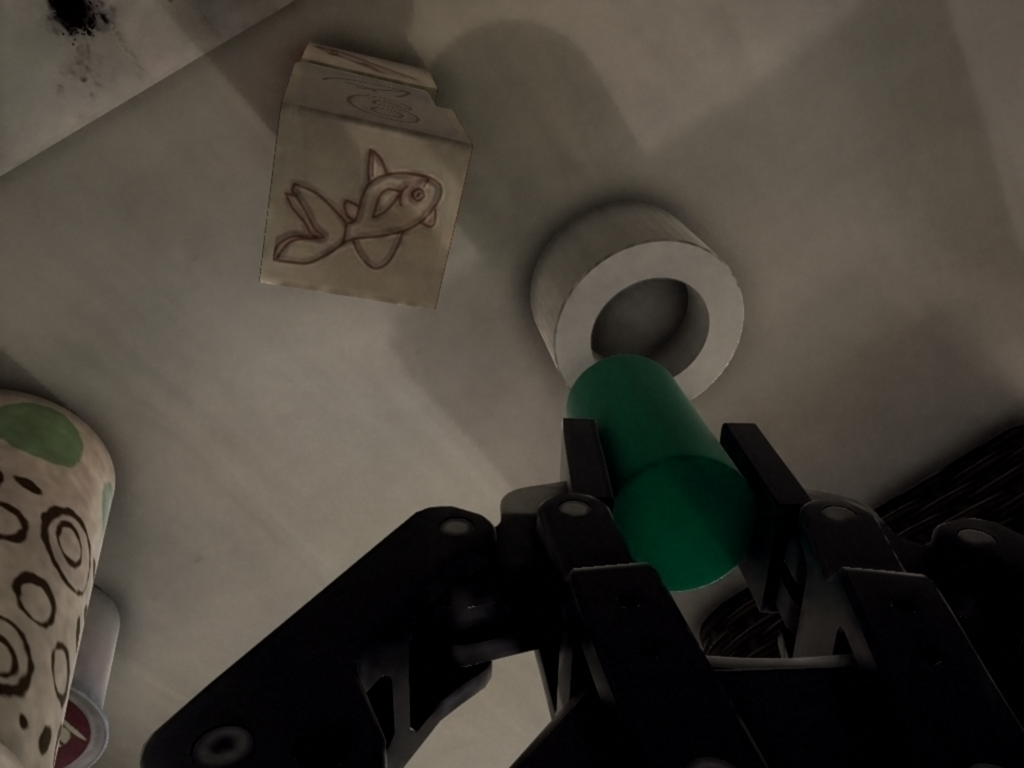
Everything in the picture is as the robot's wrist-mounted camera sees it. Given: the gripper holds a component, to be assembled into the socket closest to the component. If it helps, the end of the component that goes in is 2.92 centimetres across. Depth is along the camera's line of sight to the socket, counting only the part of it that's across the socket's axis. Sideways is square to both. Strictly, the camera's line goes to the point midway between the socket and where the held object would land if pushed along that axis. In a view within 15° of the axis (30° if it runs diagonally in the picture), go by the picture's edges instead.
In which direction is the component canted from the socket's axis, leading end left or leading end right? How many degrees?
Right, 2°
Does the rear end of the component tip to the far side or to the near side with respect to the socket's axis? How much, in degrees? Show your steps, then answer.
Leading end at (623, 407)
50 mm back along its center line: (664, 503)
If it were straight, that would be at (696, 536)
The difference has a component of 40.8 px to the near side
At about 3.74 px/mm, that's 40.8 / 3.74 = 10.9 mm
Its rear end leans asin(10.9 / 50) = 13° that way, so its leading end points to the far side
Answer: Near side, 13°
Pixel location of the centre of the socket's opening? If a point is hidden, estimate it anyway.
(650, 334)
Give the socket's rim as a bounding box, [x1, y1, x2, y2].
[590, 278, 709, 386]
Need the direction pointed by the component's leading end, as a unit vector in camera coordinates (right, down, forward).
[-0.03, -0.35, 0.94]
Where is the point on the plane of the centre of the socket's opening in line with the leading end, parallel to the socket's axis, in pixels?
(600, 367)
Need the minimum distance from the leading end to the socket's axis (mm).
16.2 mm
